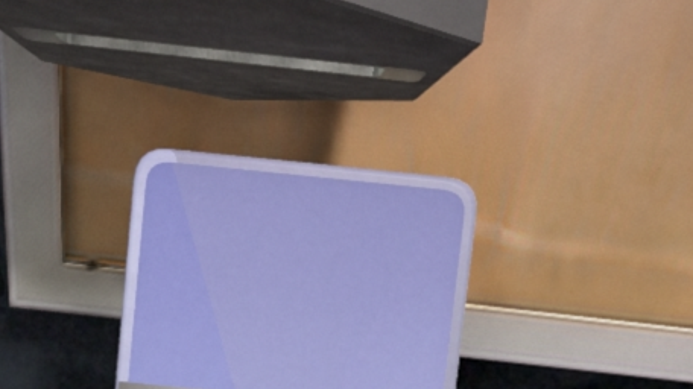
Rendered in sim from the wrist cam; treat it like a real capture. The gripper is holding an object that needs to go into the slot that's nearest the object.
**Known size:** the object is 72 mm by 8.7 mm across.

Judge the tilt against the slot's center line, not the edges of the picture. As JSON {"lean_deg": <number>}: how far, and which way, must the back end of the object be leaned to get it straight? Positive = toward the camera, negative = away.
{"lean_deg": -3}
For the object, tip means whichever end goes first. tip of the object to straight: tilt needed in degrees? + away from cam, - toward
-3°
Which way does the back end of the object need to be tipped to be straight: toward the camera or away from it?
The back end needs to be tipped away from the camera.
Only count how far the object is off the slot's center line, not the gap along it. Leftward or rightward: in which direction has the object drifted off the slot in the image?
Rightward
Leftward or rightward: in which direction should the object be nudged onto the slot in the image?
Leftward
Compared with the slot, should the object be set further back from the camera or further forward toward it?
Further back
